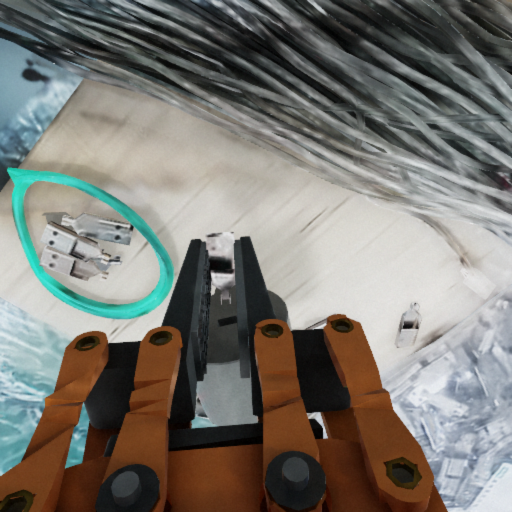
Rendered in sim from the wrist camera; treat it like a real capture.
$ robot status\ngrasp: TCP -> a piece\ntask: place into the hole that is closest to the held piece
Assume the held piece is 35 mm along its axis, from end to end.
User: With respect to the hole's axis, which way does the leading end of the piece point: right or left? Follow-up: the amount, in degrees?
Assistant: left, 10°

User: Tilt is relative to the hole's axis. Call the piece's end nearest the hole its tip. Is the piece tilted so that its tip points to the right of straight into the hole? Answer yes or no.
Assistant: no
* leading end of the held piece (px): [225, 301]
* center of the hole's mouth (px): [230, 320]
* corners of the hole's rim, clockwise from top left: [217, 319], [243, 313], [244, 321], [217, 327]
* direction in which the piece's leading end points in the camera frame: [0.04, 0.87, 0.49]
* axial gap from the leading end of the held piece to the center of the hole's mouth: 9.8 mm
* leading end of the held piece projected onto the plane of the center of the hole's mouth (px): [231, 317]
